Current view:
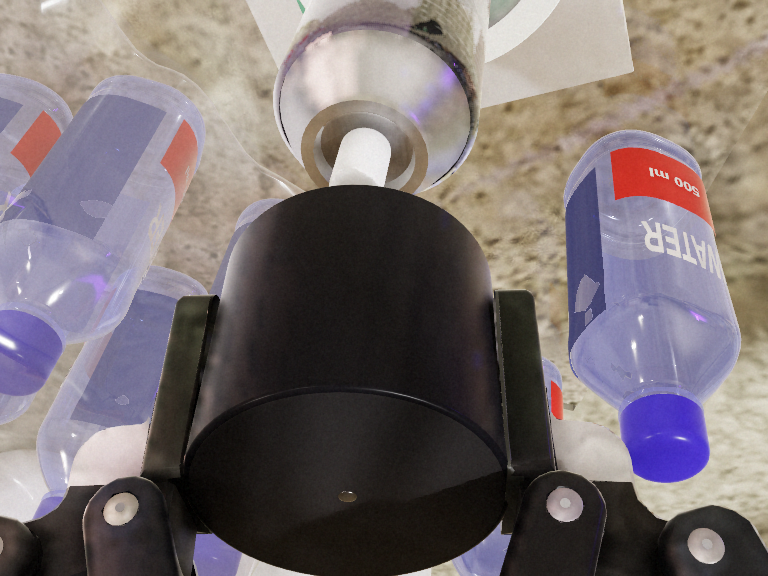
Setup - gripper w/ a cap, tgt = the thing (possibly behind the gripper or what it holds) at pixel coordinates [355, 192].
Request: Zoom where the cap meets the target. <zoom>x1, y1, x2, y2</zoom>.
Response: <zoom>200, 50, 610, 460</zoom>
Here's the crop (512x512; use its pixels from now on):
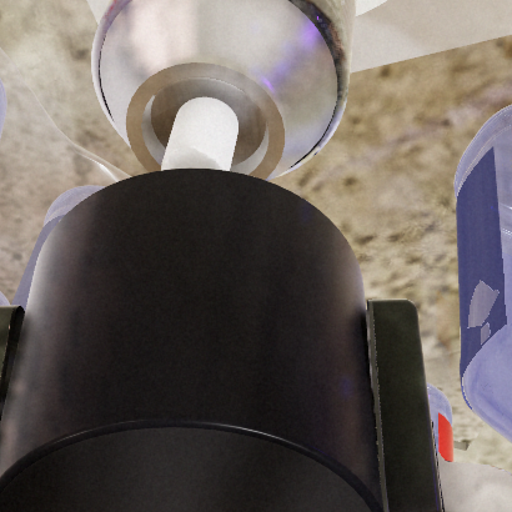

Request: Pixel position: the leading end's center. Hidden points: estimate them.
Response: [198, 301]

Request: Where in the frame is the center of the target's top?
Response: [193, 178]

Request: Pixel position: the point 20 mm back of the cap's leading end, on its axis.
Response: [192, 396]

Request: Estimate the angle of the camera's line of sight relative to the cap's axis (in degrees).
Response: 42.7

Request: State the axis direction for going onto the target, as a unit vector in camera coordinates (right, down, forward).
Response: [0.13, -0.68, 0.72]

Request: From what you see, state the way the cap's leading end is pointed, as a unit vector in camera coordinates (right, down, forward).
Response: [0.02, -0.67, 0.74]

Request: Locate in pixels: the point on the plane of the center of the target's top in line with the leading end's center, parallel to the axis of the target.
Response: [224, 182]

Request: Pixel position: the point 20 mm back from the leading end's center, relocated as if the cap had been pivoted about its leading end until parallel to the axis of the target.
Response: [178, 396]

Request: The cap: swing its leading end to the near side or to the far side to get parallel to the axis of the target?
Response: near side

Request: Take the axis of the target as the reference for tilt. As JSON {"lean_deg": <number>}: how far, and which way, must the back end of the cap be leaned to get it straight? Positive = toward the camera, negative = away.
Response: {"lean_deg": -1.8}

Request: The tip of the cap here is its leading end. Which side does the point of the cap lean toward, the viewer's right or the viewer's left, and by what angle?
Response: The viewer's left, 5.9°

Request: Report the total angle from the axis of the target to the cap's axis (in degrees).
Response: 6.1

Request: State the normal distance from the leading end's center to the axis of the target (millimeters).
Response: 5.5
